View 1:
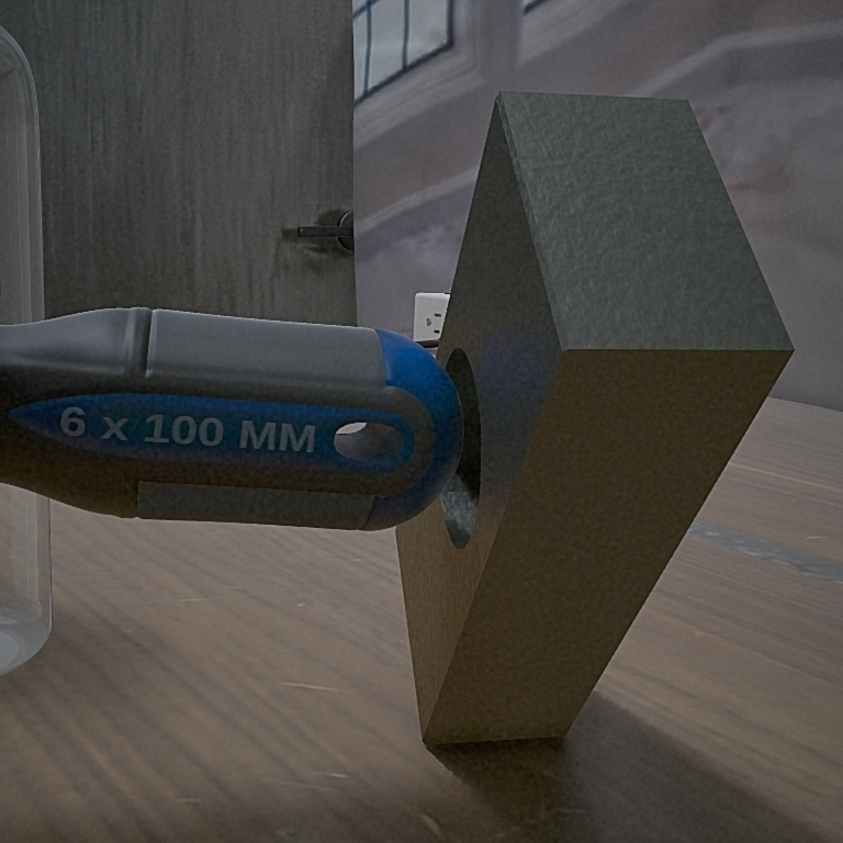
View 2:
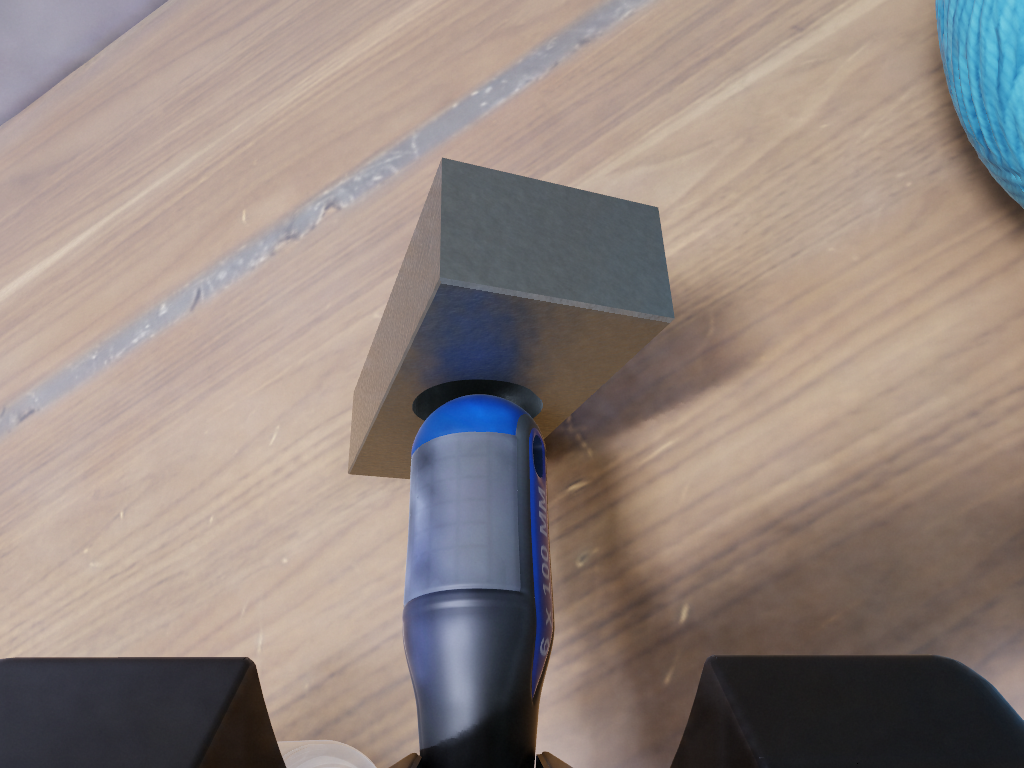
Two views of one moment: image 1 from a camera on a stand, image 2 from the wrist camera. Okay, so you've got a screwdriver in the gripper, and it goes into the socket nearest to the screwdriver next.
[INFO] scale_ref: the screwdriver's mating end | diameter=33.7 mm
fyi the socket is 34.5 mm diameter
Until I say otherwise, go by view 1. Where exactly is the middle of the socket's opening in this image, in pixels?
x=457, y=448

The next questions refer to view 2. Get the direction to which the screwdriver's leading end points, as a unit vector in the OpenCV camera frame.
[-0.03, -0.86, 0.51]

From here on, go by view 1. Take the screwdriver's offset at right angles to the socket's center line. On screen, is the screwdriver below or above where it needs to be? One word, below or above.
above

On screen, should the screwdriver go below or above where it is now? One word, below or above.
below

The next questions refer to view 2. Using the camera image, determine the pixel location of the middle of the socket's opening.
x=477, y=407

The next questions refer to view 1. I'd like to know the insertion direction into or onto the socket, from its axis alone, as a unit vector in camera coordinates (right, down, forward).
[0.98, -0.01, 0.19]

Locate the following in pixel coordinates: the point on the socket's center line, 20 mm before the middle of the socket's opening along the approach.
x=342, y=449

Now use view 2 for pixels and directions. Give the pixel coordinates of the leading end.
x=478, y=405

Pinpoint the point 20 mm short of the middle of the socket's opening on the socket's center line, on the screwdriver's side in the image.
x=478, y=479

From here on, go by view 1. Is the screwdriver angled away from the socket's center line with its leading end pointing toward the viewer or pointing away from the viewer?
Away

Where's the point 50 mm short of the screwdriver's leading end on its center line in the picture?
x=158, y=415

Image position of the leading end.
x=456, y=436

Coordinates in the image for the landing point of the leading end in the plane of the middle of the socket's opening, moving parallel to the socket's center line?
x=459, y=436

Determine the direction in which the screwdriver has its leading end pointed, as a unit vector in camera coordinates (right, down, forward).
[0.97, 0.07, 0.23]

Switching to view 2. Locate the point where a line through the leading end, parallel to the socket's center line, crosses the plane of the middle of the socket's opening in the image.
x=478, y=403

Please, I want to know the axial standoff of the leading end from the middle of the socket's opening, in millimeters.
0.6 mm

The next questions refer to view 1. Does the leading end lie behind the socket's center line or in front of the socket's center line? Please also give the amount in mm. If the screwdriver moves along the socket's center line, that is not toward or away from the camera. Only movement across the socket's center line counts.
In front, 1.9 mm

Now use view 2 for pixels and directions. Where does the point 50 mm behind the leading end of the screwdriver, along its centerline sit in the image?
x=479, y=598
